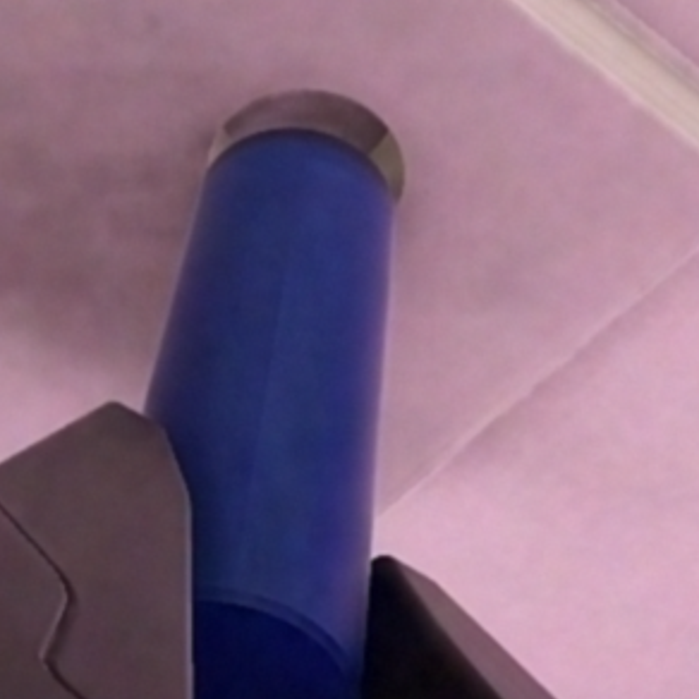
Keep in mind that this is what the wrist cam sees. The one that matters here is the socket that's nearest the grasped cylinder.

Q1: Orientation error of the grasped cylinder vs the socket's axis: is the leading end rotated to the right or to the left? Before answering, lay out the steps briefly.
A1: Leading end at (296, 209)
30 mm back along its center line: (256, 460)
If it were straight, that would be at (289, 459)
The difference has a component of 32.6 px to the left
At about 15.09 px/mm, that's 32.6 / 15.09 = 2.2 mm
Its rear end leans asin(2.2 / 30) = 4° that way, so its leading end points to the right
Final answer: right
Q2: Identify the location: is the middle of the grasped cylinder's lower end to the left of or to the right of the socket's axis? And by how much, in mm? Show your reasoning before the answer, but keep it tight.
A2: Leading end at (296, 209), socket at (304, 176)
Gap along the axis ≈ 8.1 mm
Pushed straight in, it lands at (298, 157)
Its miss has a component of 7.3 px to the left
Scale that way ≈ 11.68 px/mm
Offset = 7.3 / 11.68 = 0.6 mm
Final answer: left, 0.6 mm
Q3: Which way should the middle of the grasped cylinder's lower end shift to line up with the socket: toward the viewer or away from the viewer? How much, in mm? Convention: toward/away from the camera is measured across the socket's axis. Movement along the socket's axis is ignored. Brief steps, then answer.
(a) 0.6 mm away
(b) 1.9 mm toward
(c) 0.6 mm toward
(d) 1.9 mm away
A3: Leading end at (296, 209), socket at (304, 176)
Gap along the axis ≈ 8.1 mm
Pushed straight in, it lands at (298, 157)
Its miss has a component of 18.9 px toward the viewer
Scale that way ≈ 9.91 px/mm
Offset = 18.9 / 9.91 = 1.9 mm
Final answer: d
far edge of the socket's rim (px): (302, 257)
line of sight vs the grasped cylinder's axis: 34°
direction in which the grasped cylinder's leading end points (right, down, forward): [0.12, -0.55, 0.82]
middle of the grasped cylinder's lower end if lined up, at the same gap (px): (303, 229)
